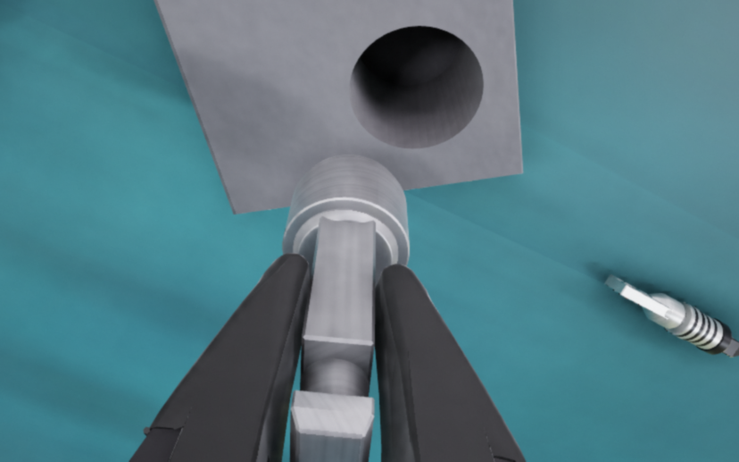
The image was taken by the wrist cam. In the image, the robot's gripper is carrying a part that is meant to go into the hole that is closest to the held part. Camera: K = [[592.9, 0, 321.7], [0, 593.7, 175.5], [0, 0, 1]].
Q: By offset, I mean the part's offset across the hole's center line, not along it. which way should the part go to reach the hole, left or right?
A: right
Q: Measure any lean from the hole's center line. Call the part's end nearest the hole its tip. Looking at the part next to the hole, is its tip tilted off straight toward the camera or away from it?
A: Its tip is tilted off away from the camera.
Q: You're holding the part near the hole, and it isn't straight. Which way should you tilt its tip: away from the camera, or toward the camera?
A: toward
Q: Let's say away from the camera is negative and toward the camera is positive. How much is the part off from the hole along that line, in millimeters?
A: -13.7 mm
